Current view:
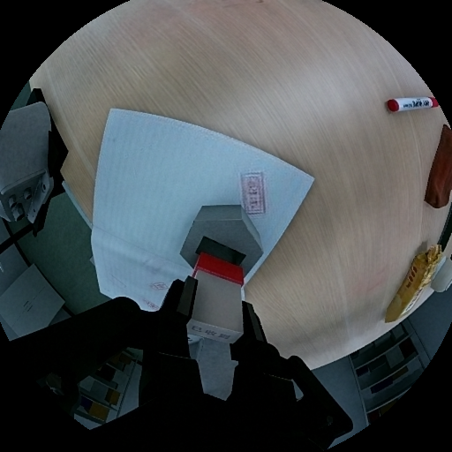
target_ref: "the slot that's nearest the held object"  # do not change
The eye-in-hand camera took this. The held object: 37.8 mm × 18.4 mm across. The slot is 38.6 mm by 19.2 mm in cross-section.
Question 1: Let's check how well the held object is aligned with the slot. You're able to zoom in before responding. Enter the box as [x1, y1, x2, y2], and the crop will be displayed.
[130, 220, 310, 400]
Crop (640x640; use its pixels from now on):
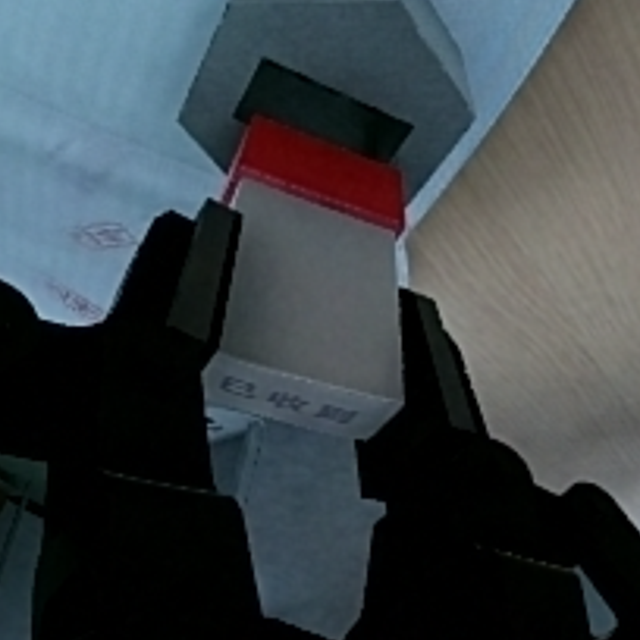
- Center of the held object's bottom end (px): [315, 171]
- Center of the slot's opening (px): [322, 122]
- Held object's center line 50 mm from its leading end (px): [295, 333]
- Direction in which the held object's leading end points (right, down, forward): [0.03, -0.36, 0.93]
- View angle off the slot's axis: 36°
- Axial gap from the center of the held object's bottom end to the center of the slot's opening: 3 mm
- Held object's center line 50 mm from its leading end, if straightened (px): [289, 346]
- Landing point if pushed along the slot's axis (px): [316, 162]
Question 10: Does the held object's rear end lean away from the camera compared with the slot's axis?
No
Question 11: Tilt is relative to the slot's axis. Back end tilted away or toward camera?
toward
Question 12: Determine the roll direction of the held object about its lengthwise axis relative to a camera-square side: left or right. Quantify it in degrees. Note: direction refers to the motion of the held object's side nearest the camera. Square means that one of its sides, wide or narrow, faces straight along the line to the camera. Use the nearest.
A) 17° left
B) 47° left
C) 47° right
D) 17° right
D
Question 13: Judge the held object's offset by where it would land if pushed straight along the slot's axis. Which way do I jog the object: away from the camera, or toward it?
toward
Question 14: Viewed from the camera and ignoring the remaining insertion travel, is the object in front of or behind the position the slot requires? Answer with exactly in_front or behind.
behind
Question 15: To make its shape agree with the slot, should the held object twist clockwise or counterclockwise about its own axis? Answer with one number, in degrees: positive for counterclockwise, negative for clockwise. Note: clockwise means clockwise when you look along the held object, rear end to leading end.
-3
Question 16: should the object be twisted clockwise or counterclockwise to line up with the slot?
clockwise
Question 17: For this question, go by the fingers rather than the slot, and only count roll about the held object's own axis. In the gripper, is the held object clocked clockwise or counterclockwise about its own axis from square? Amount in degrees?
Counterclockwise, 7°
